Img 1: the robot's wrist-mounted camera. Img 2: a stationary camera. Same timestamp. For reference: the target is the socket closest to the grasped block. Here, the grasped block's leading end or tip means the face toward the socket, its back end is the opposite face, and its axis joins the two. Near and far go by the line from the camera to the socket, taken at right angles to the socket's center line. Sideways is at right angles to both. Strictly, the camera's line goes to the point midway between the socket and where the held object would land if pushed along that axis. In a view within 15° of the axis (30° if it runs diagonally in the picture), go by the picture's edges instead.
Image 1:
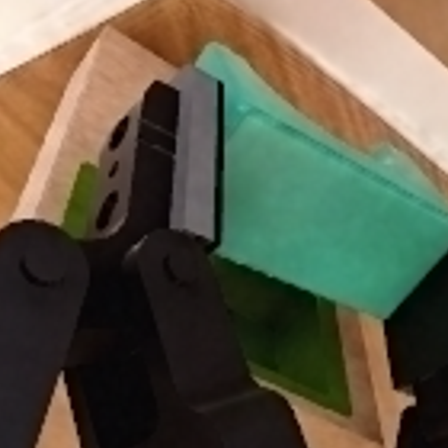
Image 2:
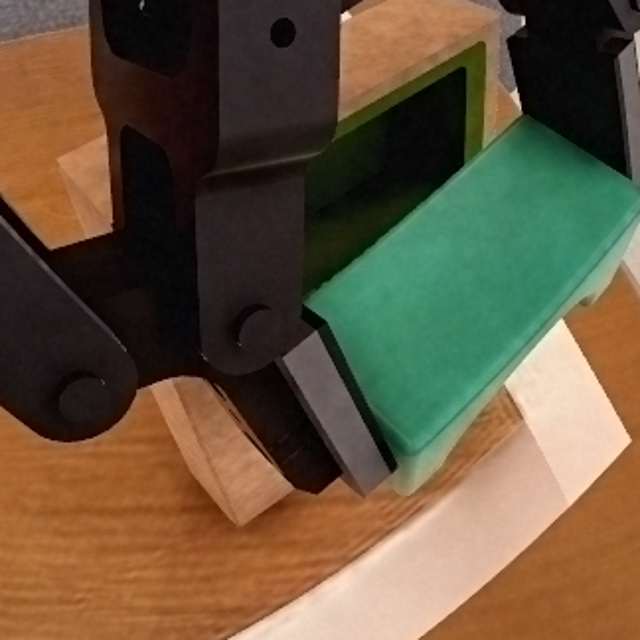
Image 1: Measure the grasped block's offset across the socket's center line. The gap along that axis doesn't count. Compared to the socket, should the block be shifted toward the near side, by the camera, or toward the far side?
Toward the near side, 4 mm.

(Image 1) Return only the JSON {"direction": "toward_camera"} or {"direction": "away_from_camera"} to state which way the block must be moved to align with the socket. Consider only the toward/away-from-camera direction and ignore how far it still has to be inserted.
{"direction": "toward_camera"}

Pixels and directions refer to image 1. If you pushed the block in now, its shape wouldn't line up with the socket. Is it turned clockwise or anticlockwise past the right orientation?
It's turned anticlockwise past it.

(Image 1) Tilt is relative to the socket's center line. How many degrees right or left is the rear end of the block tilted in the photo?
6.2° left.

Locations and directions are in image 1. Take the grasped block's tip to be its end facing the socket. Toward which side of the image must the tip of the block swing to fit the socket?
Left

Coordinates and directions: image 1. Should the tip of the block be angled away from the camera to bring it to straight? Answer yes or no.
yes

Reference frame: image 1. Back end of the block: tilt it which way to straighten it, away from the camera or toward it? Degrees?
Toward the camera, 8.1°
